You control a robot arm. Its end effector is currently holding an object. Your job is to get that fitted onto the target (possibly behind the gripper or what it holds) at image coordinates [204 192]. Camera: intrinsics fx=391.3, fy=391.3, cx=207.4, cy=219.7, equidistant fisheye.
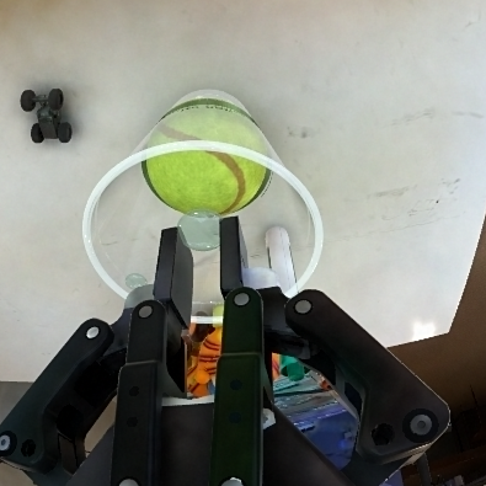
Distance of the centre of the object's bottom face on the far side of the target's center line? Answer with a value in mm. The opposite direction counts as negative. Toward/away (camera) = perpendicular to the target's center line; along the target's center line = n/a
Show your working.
Leading end at (202, 225), target at (204, 192)
Gap along the axis ≈ 28.9 mm
Pushed straight on, it lands at (204, 185)
Its miss has a component of 6.9 px closer to the camera
Scale that way ≈ 1.76 px/mm
Offset = 6.9 / 1.76 = 3.9 mm
=> -3.9
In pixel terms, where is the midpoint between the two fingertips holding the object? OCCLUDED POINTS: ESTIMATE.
(206, 239)
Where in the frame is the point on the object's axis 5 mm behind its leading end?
(202, 234)
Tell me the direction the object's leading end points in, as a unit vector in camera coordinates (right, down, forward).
[0.02, -0.65, 0.76]
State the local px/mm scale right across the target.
2.1
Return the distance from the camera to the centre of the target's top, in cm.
18.4 cm
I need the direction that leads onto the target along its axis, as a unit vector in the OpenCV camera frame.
[0.03, -0.63, 0.78]
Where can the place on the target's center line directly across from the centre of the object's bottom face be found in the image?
(202, 233)
